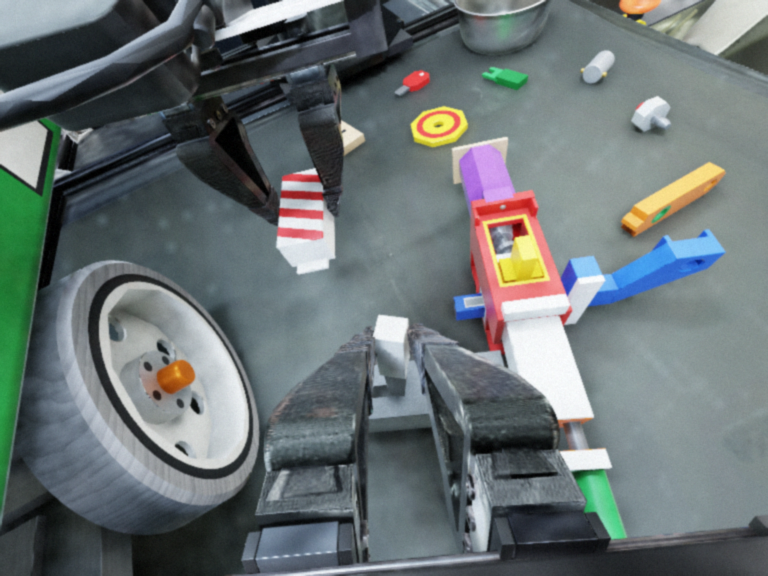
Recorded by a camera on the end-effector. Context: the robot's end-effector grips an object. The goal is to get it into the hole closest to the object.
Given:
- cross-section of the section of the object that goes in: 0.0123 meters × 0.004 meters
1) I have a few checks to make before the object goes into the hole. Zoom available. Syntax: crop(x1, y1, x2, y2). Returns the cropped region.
crop(330, 330, 430, 430)
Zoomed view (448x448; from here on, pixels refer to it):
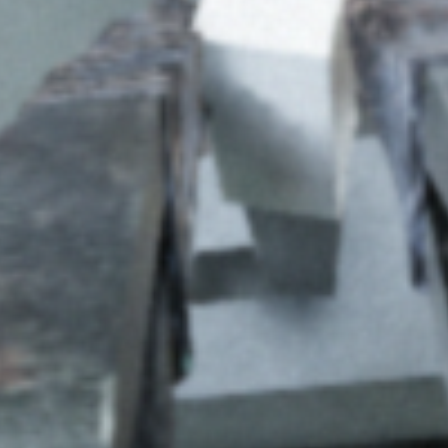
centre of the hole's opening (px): [244, 272]
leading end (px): [303, 278]
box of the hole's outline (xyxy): [187, 242, 303, 304]
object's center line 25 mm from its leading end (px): [293, 189]
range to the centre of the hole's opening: 20.1 cm
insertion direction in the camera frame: [0.20, 0.51, 0.84]
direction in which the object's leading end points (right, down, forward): [0.08, 0.64, 0.77]
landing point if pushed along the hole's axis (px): [306, 282]
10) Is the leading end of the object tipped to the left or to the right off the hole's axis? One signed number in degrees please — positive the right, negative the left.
-7
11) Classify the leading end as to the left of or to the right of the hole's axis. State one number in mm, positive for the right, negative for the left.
8.0
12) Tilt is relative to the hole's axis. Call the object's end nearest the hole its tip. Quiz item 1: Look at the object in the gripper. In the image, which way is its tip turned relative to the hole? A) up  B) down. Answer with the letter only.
B
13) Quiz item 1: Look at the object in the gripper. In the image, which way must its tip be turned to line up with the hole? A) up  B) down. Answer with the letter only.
A
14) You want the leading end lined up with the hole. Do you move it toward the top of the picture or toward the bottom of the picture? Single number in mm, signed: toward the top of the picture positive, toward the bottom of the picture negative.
1.6
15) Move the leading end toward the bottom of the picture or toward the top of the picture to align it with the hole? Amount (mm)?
1.6 mm up
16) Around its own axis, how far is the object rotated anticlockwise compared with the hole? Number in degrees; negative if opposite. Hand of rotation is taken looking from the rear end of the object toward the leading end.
-13
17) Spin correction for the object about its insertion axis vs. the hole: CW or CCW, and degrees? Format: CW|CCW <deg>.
CCW 13
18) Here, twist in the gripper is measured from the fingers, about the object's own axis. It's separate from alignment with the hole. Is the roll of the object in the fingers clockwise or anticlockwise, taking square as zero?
clockwise
